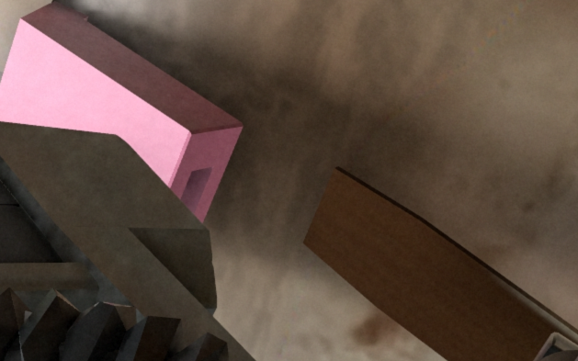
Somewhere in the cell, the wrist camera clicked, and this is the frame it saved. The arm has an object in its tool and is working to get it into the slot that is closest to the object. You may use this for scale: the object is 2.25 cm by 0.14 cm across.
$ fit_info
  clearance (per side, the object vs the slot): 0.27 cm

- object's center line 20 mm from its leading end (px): (398, 263)
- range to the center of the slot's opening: 19.9 cm
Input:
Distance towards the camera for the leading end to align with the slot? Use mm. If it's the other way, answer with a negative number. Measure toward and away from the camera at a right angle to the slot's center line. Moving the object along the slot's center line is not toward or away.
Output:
4
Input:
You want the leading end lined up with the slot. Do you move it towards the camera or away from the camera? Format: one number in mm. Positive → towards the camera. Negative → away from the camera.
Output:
4
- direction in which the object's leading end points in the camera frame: [-0.79, -0.57, 0.22]
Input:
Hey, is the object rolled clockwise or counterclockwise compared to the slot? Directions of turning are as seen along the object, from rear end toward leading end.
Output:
counterclockwise
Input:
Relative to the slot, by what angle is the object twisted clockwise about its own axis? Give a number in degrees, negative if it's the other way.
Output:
-10
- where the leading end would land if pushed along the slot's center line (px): (243, 154)
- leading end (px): (320, 205)
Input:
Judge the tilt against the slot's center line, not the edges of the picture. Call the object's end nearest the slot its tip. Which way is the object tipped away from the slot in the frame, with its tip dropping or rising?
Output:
rising
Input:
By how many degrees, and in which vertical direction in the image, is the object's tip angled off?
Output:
3° up
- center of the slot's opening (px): (178, 229)
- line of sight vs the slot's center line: 64°
